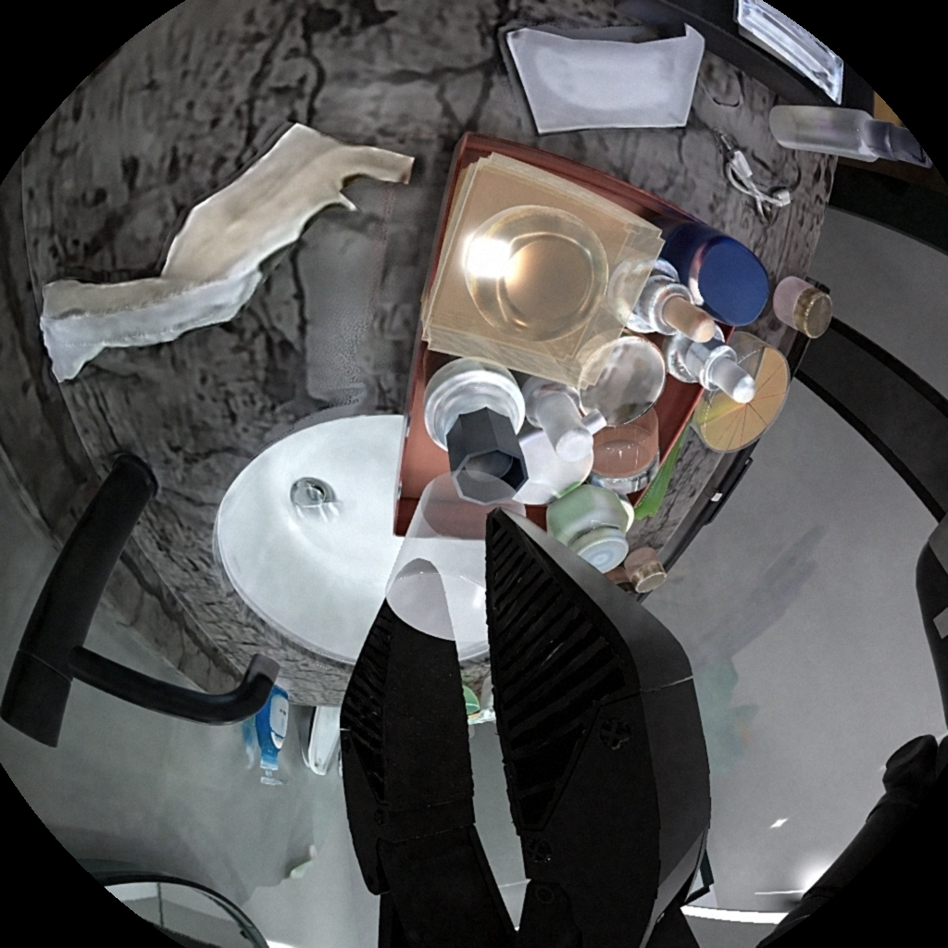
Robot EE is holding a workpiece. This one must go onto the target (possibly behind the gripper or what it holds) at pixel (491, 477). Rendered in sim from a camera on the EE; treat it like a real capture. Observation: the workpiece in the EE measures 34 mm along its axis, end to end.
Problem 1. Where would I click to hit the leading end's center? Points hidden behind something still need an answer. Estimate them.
(472,512)
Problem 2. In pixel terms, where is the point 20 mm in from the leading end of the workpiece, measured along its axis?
(459,565)
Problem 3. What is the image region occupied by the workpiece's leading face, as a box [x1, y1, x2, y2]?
[420, 470, 525, 548]
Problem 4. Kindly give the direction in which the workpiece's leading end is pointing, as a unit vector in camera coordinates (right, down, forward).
[0.16, -0.61, 0.78]
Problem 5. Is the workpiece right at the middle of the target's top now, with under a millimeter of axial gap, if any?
No
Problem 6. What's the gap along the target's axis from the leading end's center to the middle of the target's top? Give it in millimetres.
15.9 mm
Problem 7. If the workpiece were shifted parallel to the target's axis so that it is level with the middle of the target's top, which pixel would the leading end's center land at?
(466,476)
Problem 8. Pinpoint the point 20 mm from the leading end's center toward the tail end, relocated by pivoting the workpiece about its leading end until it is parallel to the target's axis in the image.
(482,568)
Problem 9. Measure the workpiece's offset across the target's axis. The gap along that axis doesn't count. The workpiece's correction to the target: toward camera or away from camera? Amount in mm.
Away from camera, 2.7 mm.
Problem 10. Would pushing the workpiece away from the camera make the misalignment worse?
No
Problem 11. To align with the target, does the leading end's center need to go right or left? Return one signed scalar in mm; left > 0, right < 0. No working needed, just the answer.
-7.9
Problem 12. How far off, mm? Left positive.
7.9 mm
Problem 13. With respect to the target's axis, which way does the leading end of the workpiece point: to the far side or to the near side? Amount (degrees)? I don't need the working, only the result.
6° to the far side
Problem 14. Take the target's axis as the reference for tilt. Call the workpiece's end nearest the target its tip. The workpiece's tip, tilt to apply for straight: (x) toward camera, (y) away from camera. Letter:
x
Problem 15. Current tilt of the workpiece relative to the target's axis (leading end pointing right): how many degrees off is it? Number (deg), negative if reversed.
+16
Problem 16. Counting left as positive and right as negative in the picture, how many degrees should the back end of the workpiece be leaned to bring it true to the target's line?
-16°
